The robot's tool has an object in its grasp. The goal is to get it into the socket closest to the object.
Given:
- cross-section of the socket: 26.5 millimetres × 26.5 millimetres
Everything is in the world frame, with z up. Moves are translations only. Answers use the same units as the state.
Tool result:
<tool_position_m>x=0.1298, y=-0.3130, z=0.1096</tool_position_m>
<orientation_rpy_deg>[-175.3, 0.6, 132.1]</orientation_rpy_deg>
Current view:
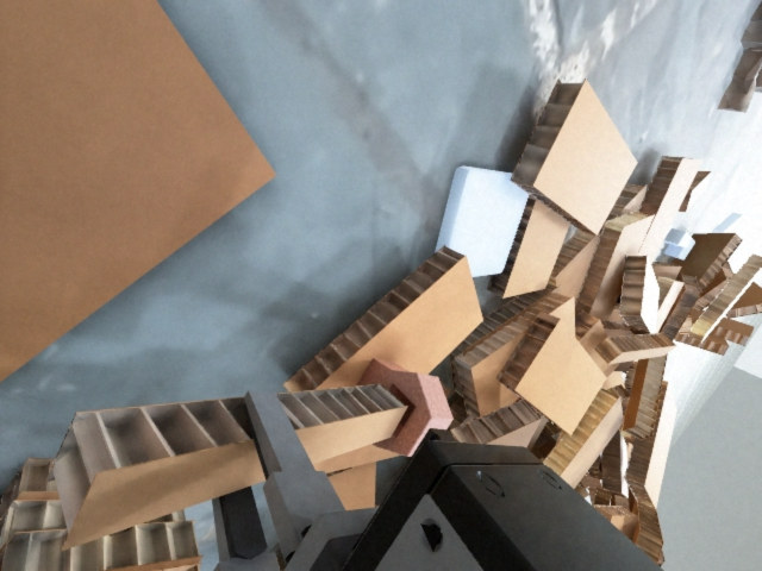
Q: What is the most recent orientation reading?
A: [-175.3, 0.6, 132.1]
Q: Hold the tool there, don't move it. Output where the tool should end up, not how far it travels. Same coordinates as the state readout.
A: x=0.1298, y=-0.3130, z=0.1096
